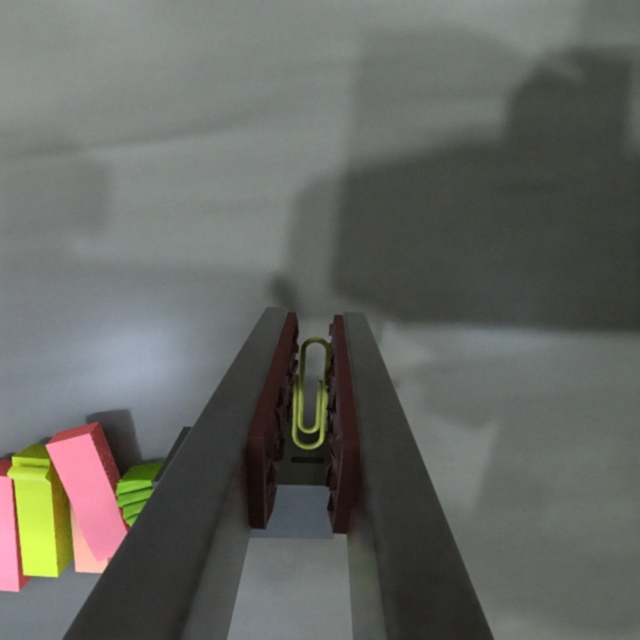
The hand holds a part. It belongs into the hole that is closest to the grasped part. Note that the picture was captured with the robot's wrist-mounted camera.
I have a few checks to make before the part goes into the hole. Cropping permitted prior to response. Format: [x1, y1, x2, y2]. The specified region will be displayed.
[220, 330, 370, 480]
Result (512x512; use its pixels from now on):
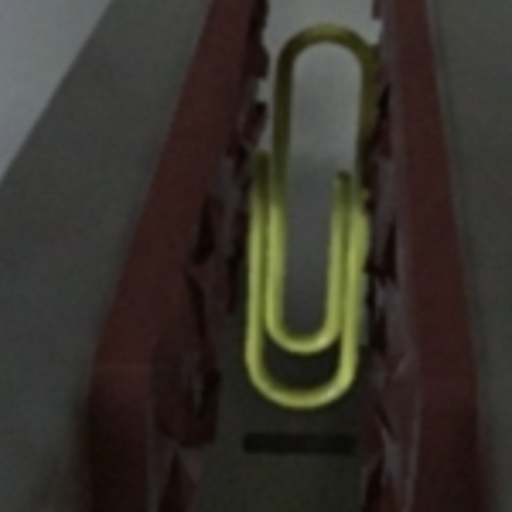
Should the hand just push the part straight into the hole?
No. Swing the part's rear end 4° nearer to the camera, pivoting on its leading end. Roll it 3° anticlockwise, as seen from its rear end. Shift the part 2 mm nearer to the camera. Then slide it straight in.
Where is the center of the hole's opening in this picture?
[300, 443]
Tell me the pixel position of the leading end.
[299, 404]
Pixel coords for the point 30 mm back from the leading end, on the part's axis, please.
[318, 64]
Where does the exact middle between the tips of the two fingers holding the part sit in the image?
[319, 43]
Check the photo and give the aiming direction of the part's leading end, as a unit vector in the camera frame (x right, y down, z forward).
[-0.06, 0.94, 0.34]
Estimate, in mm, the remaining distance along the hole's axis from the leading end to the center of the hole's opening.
2 mm
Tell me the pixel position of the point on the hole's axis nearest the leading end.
[301, 424]
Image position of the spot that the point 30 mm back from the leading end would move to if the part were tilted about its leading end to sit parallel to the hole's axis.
[319, 78]
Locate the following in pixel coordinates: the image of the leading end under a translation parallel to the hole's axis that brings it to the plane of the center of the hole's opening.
[297, 424]
